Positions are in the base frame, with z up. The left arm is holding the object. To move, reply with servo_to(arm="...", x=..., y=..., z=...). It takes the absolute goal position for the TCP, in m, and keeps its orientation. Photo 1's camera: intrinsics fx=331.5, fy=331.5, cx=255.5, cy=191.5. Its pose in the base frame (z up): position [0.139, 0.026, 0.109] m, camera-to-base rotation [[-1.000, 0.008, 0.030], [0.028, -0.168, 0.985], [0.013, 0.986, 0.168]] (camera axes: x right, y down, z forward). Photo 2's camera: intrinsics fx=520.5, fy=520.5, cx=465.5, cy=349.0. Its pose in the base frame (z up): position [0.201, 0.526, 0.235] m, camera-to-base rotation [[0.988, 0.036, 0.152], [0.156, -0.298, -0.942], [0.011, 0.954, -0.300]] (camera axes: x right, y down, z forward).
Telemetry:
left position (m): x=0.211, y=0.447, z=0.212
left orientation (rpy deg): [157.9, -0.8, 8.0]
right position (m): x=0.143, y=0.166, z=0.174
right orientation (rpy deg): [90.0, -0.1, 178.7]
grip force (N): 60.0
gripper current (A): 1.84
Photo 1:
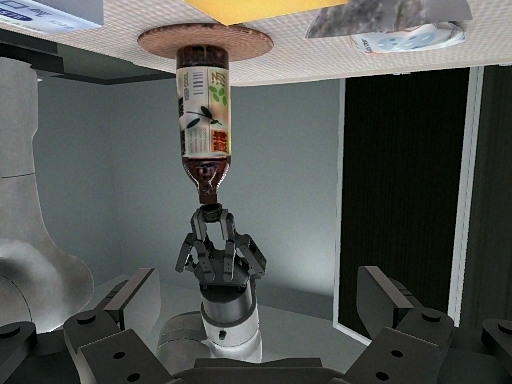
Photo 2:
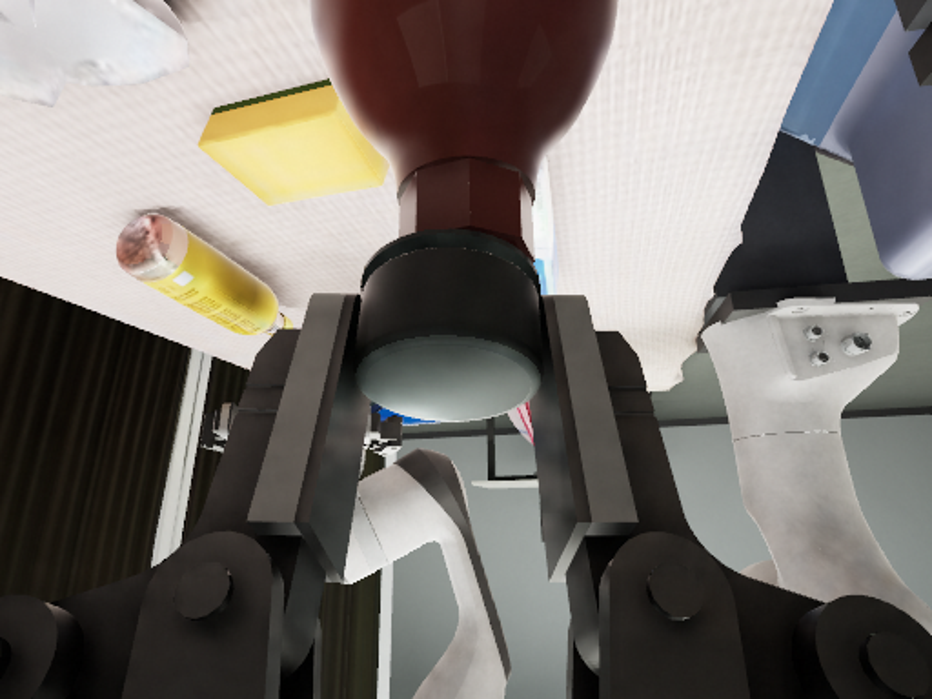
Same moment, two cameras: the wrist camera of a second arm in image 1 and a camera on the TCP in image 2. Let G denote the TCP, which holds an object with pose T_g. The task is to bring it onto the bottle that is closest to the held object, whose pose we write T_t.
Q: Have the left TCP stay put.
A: servo_to(arm="left", x=0.211, y=0.447, z=0.212)
